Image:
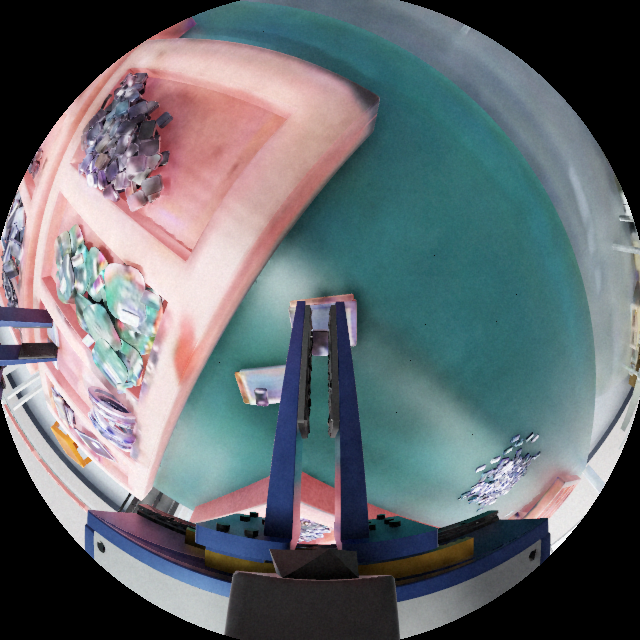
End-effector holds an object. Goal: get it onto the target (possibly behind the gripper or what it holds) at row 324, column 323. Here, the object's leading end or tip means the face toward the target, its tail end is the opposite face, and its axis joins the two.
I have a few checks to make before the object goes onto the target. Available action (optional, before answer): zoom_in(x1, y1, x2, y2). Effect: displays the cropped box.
zoom_in(230, 240, 380, 390)
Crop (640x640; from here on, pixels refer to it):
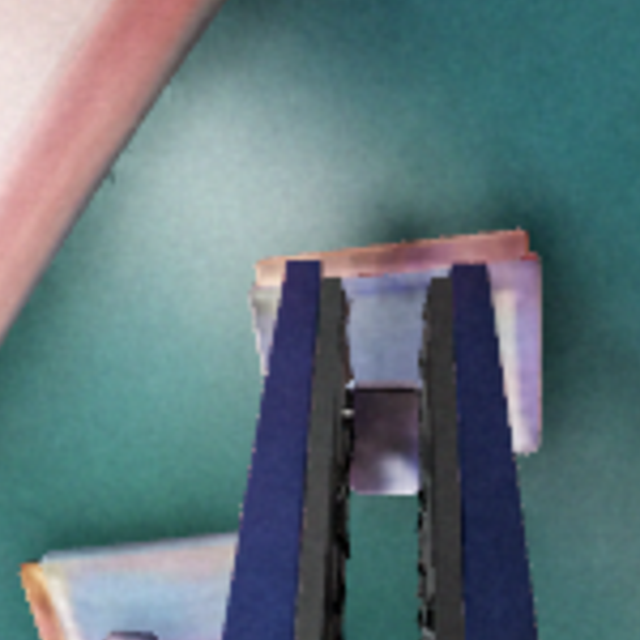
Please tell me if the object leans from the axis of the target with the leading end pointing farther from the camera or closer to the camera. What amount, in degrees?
Can't tell exactly from this view: somewhere between 18° closer and 15° farther. I'd look again from closer, or from another side.
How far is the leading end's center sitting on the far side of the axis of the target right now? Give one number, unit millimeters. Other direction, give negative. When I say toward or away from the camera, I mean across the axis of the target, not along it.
4.5
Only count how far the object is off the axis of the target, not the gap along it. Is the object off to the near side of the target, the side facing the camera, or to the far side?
far
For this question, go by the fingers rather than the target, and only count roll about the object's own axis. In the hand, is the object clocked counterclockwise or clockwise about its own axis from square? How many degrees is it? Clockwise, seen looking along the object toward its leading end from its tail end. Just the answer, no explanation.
0°
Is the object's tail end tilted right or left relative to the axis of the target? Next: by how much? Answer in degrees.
Hard to tell from this view: probably between 11° left and 22° right. A closer look or another angle would help.
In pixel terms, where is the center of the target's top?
[399, 359]
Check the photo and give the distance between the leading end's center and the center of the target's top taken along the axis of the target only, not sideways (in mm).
15.4
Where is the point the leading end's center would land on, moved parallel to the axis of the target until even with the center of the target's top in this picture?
[386, 391]
